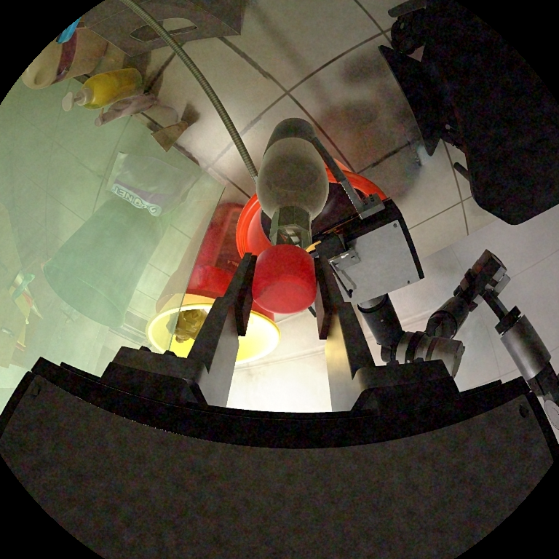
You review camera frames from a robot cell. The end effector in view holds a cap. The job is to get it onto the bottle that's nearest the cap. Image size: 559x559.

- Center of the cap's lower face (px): x=285, y=264
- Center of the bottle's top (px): x=290, y=240
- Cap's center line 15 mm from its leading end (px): x=284, y=285
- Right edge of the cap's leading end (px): x=313, y=265
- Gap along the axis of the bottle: 19 mm
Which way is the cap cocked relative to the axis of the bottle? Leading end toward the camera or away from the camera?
Away
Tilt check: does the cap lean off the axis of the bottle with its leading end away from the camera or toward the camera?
Away
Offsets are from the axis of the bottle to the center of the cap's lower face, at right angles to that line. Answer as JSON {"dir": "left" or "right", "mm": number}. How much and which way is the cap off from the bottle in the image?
{"dir": "left", "mm": 3}
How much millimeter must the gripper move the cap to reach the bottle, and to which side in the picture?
3 mm to the right
